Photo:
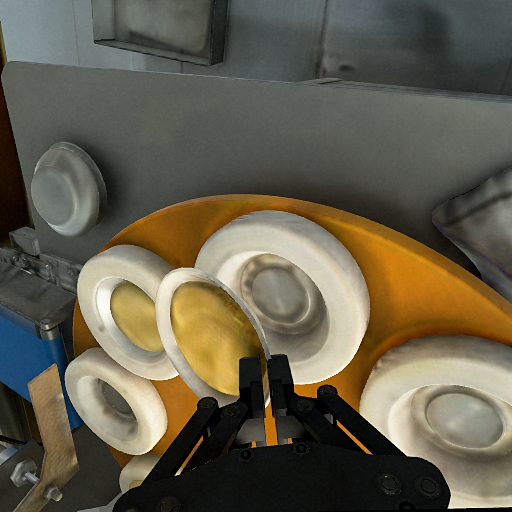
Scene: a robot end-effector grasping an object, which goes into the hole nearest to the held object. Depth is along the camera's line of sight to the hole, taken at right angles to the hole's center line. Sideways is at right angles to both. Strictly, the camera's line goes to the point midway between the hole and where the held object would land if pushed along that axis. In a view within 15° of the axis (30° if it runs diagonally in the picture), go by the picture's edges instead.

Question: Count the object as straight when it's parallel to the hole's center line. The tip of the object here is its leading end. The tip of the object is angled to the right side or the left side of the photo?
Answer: It is angled to the right side.
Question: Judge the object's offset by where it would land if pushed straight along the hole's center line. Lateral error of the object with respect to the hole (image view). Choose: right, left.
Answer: Left
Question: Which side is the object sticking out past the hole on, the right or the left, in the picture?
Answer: left
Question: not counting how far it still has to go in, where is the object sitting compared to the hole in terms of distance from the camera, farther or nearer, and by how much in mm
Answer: nearer, 5.9 mm
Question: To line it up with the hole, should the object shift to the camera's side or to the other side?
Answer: the other side
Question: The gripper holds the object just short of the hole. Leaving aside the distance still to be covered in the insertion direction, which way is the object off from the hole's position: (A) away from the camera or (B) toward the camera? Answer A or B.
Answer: B
